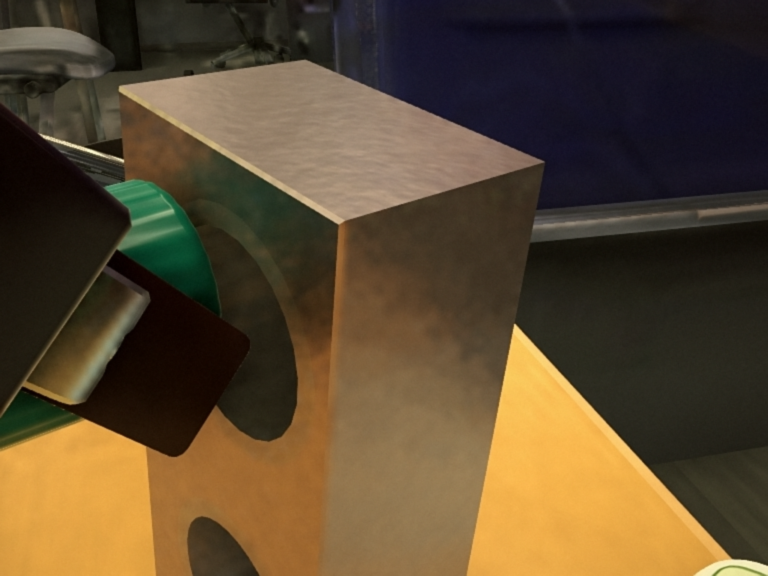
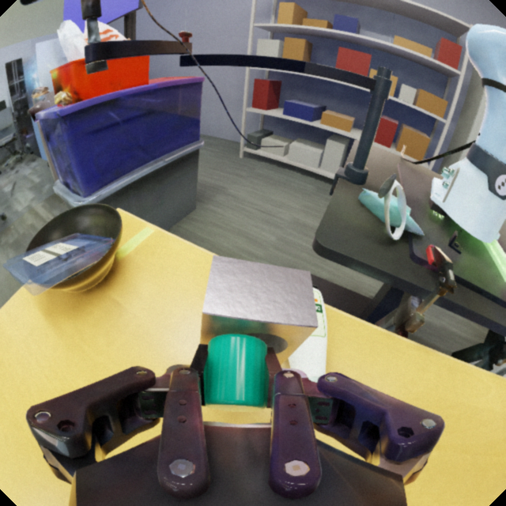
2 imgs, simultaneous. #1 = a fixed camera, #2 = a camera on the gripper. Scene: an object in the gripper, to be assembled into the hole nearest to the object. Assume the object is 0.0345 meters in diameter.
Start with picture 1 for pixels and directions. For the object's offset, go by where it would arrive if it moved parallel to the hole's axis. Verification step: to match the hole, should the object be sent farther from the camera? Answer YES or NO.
NO
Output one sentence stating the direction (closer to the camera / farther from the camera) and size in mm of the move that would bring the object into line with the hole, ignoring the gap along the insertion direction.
Move it 7.9 mm closer to the camera.
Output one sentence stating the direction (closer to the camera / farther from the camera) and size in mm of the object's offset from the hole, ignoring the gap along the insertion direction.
The object is 7.9 mm farther from the camera.
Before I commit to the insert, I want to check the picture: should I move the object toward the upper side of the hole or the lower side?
Move it toward the lower side in the picture.
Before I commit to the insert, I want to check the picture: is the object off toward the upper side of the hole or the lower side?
It's off toward the upper side in the picture.
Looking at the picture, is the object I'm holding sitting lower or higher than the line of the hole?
higher
